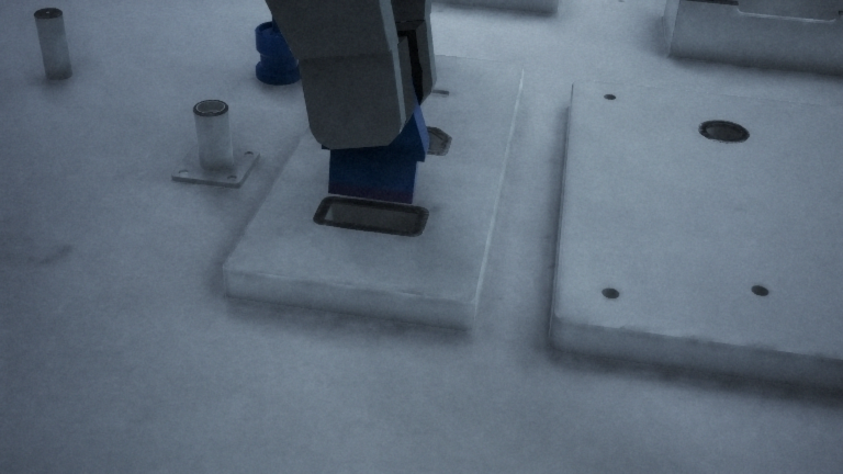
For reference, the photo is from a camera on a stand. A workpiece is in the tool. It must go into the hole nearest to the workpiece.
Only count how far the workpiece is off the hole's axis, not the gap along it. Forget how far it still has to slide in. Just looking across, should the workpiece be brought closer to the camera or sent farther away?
closer
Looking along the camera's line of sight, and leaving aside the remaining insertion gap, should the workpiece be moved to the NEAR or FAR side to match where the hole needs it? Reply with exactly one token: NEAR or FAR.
NEAR
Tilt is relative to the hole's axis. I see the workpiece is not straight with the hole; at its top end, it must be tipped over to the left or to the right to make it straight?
It must be tipped to the left.
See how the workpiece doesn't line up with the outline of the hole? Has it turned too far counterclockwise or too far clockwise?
counterclockwise
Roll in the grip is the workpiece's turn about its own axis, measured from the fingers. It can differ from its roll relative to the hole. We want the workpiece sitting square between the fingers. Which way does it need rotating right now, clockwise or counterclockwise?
It needs rotating clockwise, by 6°.
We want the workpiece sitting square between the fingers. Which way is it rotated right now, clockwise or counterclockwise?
Right now it's rotated counterclockwise, by 6°.
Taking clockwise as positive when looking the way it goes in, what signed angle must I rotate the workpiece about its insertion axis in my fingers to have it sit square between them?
6°
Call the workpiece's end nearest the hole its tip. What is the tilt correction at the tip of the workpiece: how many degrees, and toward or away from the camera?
9° away from the camera
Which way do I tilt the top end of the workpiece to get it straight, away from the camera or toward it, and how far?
Toward the camera, 9 degrees
